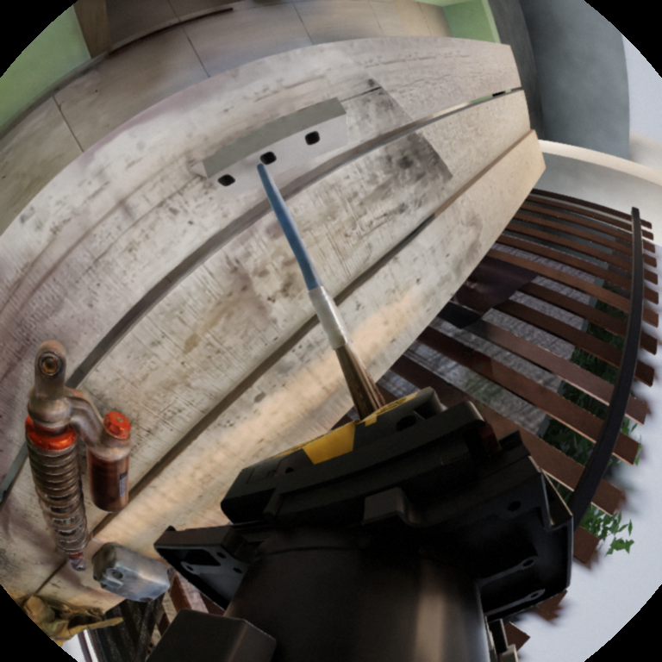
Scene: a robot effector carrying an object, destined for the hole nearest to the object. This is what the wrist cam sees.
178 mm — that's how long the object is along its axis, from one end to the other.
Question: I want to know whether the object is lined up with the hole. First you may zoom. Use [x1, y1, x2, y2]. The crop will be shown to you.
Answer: [210, 130, 310, 230]
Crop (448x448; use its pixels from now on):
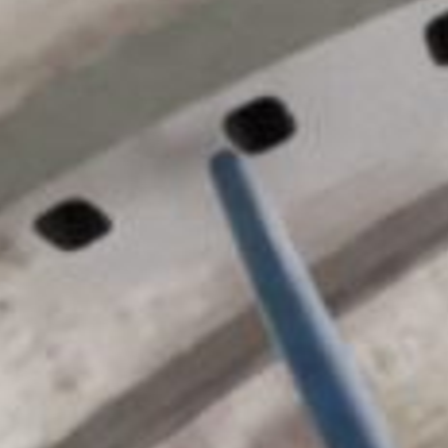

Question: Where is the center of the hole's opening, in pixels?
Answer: [260, 126]

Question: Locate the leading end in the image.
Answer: [221, 153]

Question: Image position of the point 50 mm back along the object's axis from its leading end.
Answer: [332, 393]

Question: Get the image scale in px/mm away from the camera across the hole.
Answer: 3.1

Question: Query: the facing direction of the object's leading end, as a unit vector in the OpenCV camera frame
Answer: [-0.41, -0.90, 0.11]

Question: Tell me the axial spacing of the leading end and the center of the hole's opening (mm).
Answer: 2.8 mm

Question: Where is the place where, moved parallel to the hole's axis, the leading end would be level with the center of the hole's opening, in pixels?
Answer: [215, 140]

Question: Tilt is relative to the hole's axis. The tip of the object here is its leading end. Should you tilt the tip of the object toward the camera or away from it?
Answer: toward

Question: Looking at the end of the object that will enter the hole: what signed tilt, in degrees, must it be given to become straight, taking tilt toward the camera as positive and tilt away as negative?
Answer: 12°

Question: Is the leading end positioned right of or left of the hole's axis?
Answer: Left

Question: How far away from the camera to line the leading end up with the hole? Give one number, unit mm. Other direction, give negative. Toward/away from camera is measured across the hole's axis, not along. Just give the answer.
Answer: 1.5

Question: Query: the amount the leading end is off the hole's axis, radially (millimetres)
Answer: 7.4 mm
